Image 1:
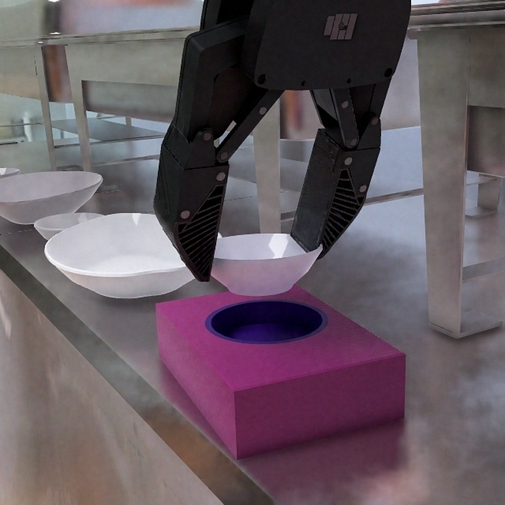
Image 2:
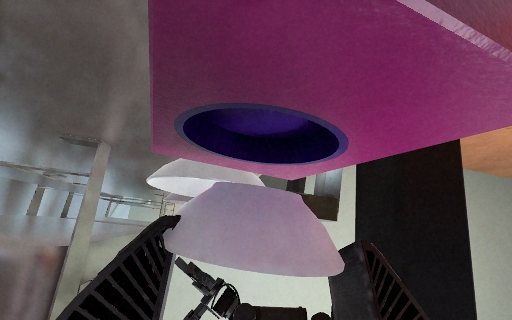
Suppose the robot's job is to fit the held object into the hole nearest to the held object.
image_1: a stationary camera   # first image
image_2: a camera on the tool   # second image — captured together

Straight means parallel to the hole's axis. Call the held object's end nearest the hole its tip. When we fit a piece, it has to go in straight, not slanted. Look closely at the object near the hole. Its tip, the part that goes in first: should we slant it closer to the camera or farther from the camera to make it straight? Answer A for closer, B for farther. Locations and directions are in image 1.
B
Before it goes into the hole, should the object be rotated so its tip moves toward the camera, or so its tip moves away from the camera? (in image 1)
It should be rotated so its tip moves away from the camera.
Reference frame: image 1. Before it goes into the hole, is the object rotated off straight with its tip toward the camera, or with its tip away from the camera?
It's rotated with its tip toward the camera.
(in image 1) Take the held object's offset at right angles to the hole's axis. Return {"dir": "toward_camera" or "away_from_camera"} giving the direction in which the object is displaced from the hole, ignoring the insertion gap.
{"dir": "away_from_camera"}
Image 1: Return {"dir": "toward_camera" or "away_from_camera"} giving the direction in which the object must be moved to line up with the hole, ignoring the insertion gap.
{"dir": "toward_camera"}
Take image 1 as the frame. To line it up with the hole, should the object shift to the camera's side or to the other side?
the camera's side
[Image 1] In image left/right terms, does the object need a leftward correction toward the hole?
No
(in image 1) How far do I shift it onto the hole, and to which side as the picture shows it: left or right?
3 mm to the right
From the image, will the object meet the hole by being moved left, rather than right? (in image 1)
No
